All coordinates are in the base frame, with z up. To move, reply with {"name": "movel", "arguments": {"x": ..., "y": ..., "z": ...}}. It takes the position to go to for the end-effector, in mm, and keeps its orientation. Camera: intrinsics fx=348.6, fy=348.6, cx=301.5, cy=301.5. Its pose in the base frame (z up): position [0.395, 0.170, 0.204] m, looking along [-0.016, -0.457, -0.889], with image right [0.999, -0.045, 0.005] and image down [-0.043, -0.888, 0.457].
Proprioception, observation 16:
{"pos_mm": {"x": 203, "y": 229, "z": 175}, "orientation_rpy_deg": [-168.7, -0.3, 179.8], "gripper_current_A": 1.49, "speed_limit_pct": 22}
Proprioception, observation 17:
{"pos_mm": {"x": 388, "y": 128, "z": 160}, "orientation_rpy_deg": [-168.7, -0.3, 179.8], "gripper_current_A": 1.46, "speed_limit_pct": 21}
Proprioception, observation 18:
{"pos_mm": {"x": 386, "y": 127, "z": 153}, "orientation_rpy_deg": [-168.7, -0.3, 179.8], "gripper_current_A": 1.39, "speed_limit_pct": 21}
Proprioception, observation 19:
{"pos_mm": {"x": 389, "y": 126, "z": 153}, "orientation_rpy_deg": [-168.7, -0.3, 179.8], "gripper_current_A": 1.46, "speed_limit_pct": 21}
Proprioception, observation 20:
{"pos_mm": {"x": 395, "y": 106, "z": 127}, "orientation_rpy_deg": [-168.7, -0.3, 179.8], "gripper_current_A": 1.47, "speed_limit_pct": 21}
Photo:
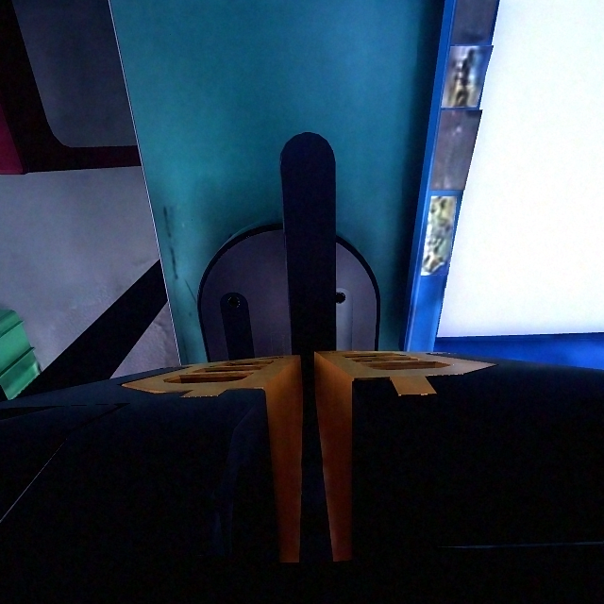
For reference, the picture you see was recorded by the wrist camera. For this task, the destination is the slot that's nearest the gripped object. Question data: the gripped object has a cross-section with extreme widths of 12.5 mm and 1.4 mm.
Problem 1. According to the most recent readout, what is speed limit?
21%
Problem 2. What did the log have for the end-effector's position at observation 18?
{"x": 386, "y": 127, "z": 153}
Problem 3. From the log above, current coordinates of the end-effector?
{"x": 395, "y": 106, "z": 127}
